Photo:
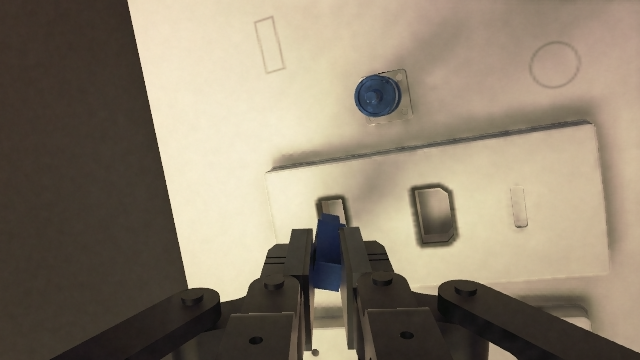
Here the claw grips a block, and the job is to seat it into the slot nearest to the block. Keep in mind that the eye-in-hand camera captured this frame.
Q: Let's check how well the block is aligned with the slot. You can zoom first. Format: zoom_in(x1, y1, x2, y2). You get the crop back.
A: zoom_in(270, 160, 400, 290)
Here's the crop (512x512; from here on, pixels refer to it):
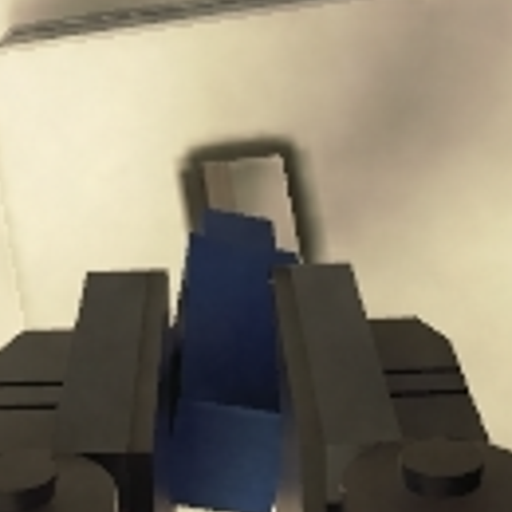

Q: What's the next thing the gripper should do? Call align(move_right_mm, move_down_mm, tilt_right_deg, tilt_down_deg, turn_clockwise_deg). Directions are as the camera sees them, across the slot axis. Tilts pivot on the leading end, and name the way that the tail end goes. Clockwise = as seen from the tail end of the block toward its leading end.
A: align(0.0, -0.3, -15, -11, -20)

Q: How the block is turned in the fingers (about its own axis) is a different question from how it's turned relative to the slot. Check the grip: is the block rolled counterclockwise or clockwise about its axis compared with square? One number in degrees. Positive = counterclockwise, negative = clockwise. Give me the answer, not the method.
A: -11
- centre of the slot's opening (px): [257, 260]
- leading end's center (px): [222, 301]
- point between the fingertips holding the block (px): [223, 410]
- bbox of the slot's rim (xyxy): [198, 156, 316, 362]
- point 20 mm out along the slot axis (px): [202, 319]
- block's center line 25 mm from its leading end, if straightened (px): [139, 390]
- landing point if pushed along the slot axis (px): [257, 263]
